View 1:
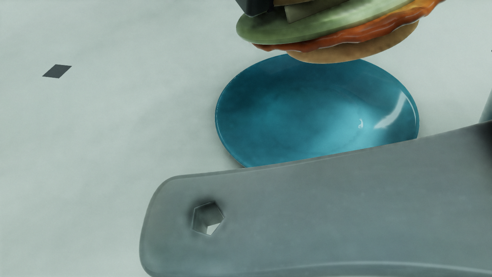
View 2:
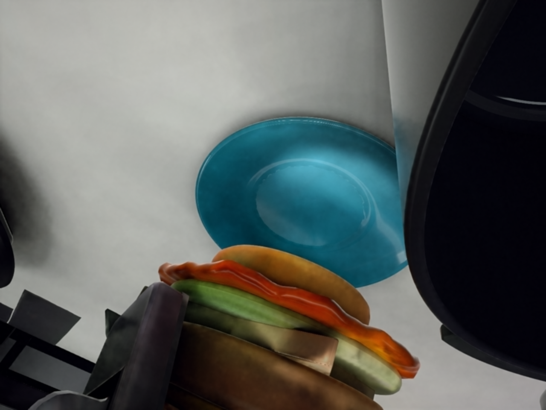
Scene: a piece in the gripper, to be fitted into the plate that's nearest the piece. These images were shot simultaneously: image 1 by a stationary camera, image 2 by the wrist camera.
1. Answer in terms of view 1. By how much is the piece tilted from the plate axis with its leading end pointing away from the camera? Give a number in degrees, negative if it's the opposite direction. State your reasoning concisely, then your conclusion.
If it were straight, the piece would be seen about 60° from end-on
It's seen about 69° from end-on
Its rear end leans 69 - 60 = 9° further from the camera, so its leading end points nearer to the camera
So: -9
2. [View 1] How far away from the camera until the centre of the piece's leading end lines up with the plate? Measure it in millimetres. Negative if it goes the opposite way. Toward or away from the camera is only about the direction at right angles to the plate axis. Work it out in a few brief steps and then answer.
View 1: leading end at (348, 37), plate at (310, 105)
View 2: leading end at (291, 282), plate at (306, 223)
Let g be the gap along the axis, d the offset away from view 1's camera, and s the offset to the right in view 1
s ≈ 13.3 mm
In view 1 it looks 28.5 mm out along the axis: 0.75 g + 0.66 d - 0.03 s = 28.5
In view 2 it looks -0.7 mm across the axis (right is positive): -0.99 d - 0.13 s = -0.7
Solving: g = 39.4 mm, d = -1.0 mm
So: 1.0
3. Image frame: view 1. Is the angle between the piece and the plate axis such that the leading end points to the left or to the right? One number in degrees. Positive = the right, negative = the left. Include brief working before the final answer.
Leading end at (348, 37)
10 mm back along its center line: (345, 12)
If it were straight, that would be at (352, 13)
The difference has a component of 6.6 px to the left
At about 2.68 px/mm, that's 6.6 / 2.68 = 2.5 mm
Its rear end leans asin(2.5 / 10) = 14° that way, so its leading end points to the right
So: 14
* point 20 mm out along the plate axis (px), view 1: (313, 73)
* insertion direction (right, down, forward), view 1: [0.09, 0.68, 0.73]
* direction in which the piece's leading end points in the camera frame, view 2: [0.35, -0.81, 0.48]
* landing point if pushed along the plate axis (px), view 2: (309, 201)
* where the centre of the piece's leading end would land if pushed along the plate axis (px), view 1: (337, 109)
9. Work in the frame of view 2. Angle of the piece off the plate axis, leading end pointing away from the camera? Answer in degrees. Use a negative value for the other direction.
-15
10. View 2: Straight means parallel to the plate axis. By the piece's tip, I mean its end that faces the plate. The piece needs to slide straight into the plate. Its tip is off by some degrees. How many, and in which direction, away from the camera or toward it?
15 degrees, toward the camera.
